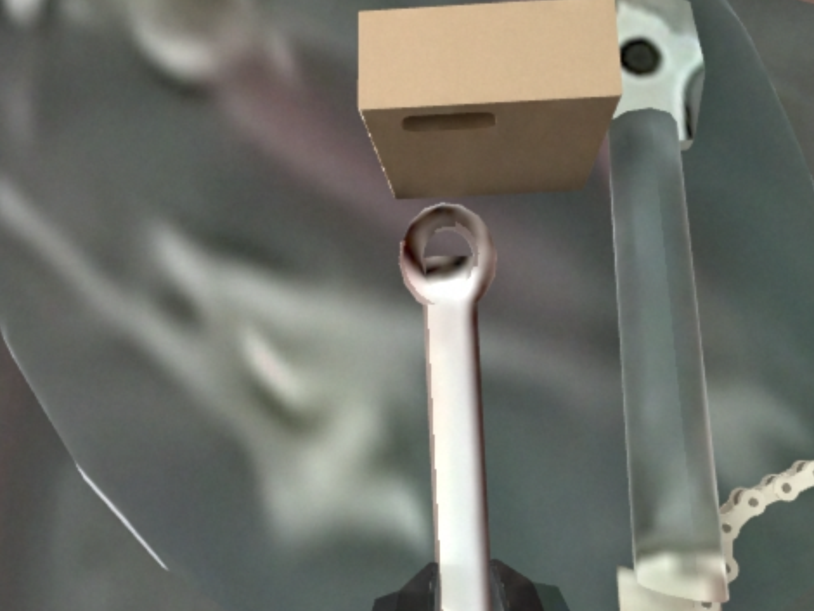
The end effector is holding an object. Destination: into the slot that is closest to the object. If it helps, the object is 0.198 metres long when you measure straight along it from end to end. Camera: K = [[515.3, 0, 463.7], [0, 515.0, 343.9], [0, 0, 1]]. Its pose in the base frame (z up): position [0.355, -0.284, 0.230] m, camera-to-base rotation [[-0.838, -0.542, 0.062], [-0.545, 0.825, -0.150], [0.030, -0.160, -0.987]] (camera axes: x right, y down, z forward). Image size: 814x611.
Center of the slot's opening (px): (448, 122)
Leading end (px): (444, 202)
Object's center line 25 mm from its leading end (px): (448, 295)
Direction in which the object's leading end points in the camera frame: [-0.05, -1.00, 0.01]
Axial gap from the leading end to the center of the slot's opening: 25.9 mm
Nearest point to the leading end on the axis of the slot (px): (451, 208)
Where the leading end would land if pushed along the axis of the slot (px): (441, 114)
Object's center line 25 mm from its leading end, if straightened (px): (446, 292)
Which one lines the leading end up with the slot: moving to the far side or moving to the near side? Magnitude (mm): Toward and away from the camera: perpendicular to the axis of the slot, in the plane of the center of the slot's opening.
3.6 mm to the far side
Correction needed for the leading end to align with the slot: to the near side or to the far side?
Far side
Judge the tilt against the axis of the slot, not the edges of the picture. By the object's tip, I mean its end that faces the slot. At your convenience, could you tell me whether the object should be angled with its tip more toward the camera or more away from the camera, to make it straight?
Away
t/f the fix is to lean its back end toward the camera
true
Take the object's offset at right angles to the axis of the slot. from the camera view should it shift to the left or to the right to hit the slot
to the right
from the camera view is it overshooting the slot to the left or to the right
to the left
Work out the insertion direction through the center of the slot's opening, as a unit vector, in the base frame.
[0.57, -0.82, 0.00]
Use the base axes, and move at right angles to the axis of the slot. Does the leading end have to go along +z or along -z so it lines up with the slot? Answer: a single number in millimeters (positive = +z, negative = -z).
-3.6
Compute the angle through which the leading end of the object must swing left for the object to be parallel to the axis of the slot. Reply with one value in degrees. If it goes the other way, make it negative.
-1.2
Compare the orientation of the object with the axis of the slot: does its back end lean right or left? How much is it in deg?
1.2° right
